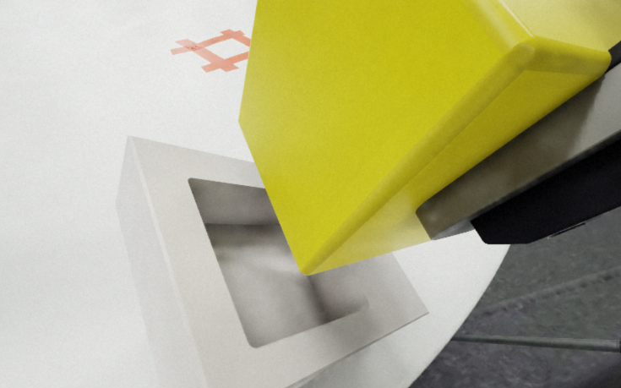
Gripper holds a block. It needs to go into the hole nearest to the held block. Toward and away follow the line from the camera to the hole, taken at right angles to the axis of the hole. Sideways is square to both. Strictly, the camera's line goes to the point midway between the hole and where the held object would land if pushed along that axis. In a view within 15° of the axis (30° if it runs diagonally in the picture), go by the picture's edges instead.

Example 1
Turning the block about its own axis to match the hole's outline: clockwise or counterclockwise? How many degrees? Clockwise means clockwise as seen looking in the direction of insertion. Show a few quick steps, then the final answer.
Across its leading end, its midline runs from (311, 119) to (381, 256)
Matched to the hole, that would run from (310, 119) to (382, 256)
So it's rolled about 1° clockwise
Answer: Counterclockwise, 1°
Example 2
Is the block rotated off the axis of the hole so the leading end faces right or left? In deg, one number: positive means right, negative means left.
+7
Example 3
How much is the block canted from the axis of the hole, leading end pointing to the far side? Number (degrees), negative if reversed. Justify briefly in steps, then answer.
If it were straight, the block would be seen about 69° from end-on
It's seen about 50° from end-on
Its back end leans 69 - 50 = 19° to the near side, so its leading end points to the far side
Answer: +19
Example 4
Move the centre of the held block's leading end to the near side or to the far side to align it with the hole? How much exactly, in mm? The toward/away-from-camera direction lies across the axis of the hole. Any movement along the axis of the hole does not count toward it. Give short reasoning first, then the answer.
Leading end at (343, 182), hole at (288, 249)
Gap along the axis ≈ 21.4 mm
Pushed straight in, it lands at (300, 226)
Its miss has a component of 24.2 px to the far side
Scale that way ≈ 1.78 px/mm
Offset = 24.2 / 1.78 = 13.6 mm
Answer: Near side, 13.6 mm
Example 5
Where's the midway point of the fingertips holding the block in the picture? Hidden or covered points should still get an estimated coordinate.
(374, 127)
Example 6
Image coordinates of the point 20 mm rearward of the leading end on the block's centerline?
(385, 123)
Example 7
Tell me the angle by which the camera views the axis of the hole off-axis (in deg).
52°
